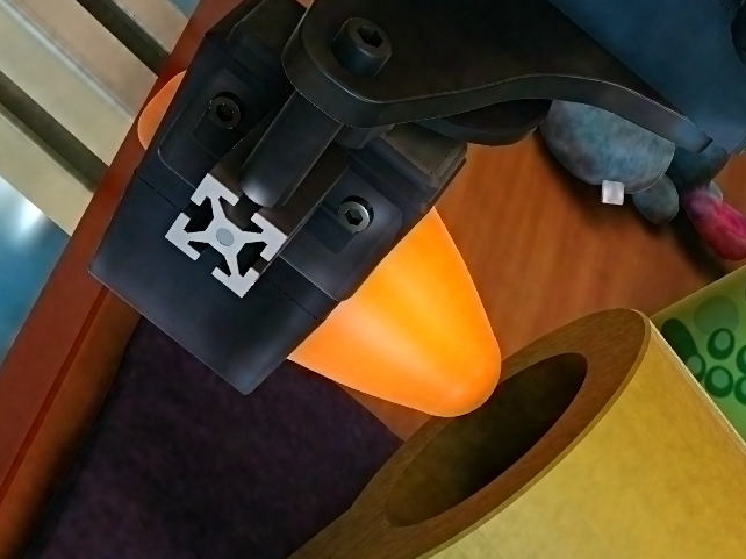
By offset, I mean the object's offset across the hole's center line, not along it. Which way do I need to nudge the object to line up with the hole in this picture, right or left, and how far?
Left, 4 mm
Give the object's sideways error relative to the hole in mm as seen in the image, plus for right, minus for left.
+4 mm
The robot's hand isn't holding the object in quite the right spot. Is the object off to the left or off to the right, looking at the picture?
It's off to the right.
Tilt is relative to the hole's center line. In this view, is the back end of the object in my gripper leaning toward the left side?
Yes
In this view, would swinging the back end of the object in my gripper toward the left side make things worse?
Yes
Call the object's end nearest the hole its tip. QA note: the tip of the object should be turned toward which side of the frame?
Left
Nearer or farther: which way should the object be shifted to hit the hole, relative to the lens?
Farther
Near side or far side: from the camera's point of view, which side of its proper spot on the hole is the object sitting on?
Near side
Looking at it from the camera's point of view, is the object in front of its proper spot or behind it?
front
